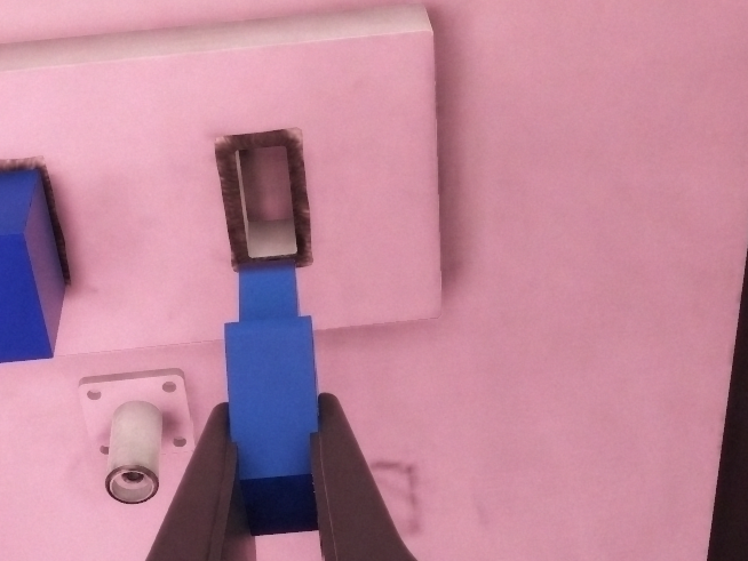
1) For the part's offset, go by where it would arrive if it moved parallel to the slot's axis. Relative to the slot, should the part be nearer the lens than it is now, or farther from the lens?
Farther
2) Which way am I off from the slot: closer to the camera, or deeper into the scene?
Closer to the camera.
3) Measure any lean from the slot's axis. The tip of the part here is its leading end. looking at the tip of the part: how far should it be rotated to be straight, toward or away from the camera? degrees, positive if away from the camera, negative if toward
+7°
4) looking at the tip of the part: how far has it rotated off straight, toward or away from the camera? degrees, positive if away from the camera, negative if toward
-7°
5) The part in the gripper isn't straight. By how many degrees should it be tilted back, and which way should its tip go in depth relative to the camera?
7°, tip away from the camera
